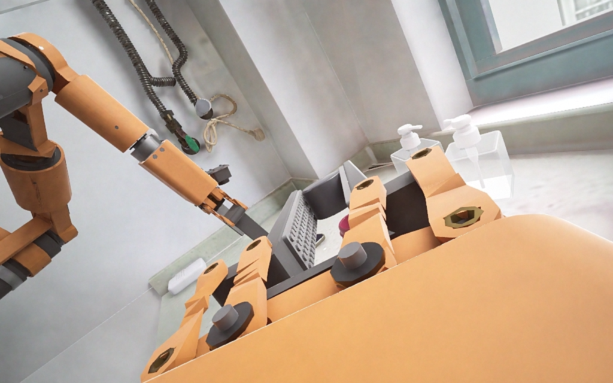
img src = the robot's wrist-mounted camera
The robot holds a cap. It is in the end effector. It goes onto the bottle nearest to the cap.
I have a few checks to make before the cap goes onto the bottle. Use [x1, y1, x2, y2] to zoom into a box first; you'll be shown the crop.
[290, 150, 410, 270]
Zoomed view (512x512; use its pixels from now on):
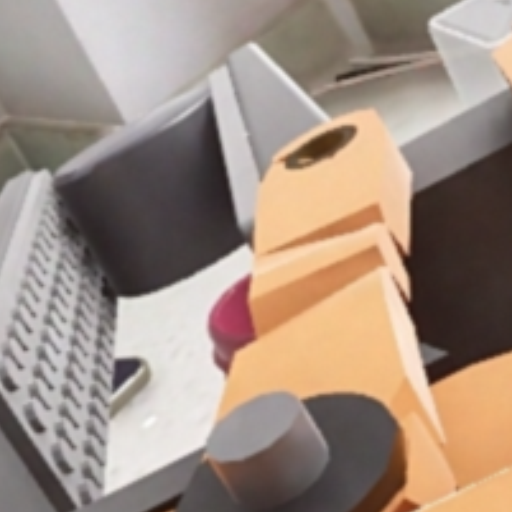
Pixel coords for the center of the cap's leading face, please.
(198, 248)
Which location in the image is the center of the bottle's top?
(272, 295)
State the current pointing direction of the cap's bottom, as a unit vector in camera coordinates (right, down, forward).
[0.50, 0.86, 0.10]
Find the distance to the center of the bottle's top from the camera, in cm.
17.3 cm
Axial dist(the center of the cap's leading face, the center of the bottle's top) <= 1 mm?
No
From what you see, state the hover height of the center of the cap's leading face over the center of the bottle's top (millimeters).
14.8
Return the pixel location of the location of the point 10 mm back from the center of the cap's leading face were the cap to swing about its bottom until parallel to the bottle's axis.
(164, 188)
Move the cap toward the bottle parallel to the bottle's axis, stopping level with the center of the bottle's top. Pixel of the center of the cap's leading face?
(246, 334)
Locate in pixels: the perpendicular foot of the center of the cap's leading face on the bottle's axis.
(226, 211)
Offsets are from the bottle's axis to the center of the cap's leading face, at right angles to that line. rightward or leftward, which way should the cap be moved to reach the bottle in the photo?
rightward
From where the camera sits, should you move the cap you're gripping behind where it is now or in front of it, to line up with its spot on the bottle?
Behind
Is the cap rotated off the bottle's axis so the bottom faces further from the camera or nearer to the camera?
Nearer
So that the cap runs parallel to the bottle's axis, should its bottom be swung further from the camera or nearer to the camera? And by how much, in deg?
10.5° further
